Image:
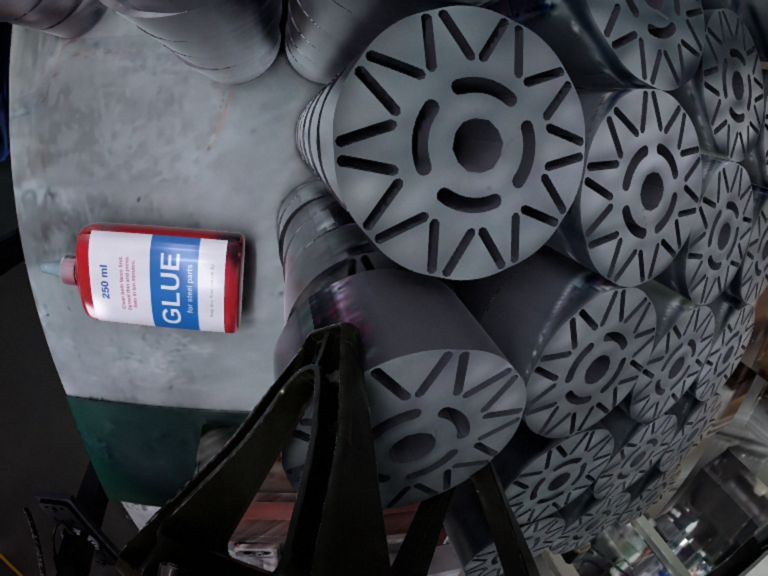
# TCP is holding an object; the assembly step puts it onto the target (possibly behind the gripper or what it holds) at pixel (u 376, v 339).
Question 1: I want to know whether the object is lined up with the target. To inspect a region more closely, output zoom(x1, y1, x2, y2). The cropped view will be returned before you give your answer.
zoom(170, 110, 540, 480)
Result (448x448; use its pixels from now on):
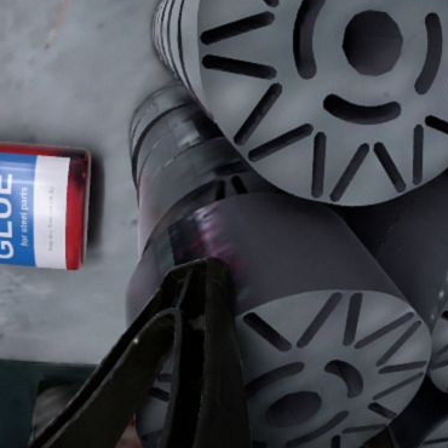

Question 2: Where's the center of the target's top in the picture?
(250, 277)

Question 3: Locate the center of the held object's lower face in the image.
(250, 303)

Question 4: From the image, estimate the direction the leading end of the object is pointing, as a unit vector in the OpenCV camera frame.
[-0.27, -0.49, 0.83]

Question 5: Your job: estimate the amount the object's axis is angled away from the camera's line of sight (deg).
44°

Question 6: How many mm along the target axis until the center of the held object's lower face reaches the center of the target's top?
17.7 mm

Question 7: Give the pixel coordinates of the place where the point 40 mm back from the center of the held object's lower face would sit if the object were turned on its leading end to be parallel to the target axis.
(288, 397)

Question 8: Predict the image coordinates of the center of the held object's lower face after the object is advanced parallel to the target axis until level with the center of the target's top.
(238, 274)

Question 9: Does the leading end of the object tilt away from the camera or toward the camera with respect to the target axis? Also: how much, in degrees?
toward, 7°

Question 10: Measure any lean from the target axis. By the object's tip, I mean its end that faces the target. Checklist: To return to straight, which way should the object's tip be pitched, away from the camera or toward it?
The tip should be pitched 7° away from the camera.

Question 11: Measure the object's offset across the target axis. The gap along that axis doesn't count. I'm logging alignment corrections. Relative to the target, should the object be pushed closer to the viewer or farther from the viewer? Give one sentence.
It should be pushed farther from the viewer.

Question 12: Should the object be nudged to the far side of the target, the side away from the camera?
Yes
